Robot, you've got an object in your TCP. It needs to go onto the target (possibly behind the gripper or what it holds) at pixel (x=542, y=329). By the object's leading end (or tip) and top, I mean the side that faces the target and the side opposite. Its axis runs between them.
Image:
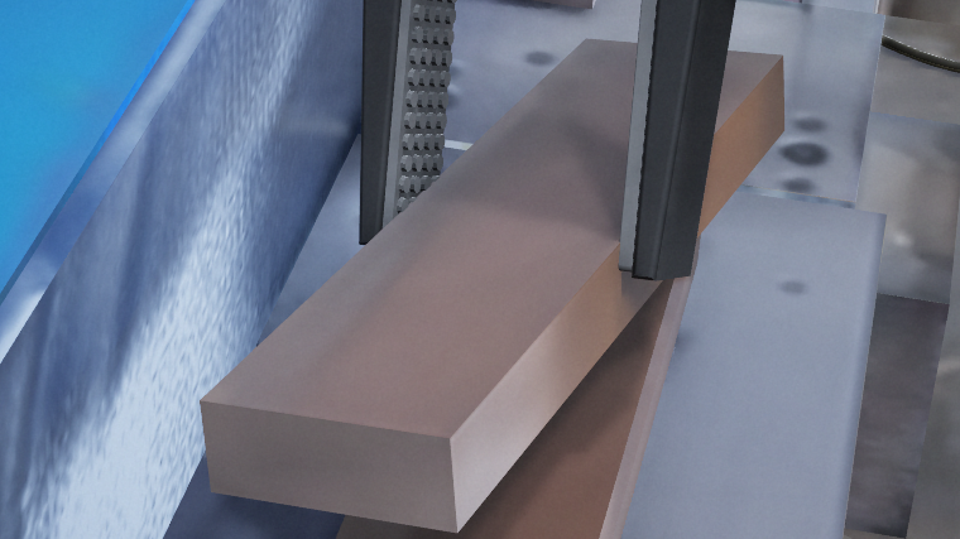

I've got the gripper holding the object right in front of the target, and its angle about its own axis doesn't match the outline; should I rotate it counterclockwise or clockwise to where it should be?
Rotate it 11° counterclockwise.
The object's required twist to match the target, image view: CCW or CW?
CCW
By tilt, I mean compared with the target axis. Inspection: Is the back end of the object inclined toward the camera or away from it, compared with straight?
The back end is inclined 8° away from the camera.
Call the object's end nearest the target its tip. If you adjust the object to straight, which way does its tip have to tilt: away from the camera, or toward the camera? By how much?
Away from the camera, 8 degrees
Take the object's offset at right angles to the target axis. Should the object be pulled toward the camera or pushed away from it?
pushed
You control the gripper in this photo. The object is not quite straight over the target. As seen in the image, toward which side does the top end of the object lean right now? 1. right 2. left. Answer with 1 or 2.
2
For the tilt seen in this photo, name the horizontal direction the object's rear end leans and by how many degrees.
Left, 7°
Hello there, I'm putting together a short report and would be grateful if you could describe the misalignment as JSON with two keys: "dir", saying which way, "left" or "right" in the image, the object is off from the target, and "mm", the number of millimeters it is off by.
{"dir": "left", "mm": 2}
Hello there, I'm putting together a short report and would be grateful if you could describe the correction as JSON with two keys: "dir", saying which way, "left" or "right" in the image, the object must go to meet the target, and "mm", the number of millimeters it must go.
{"dir": "right", "mm": 2}
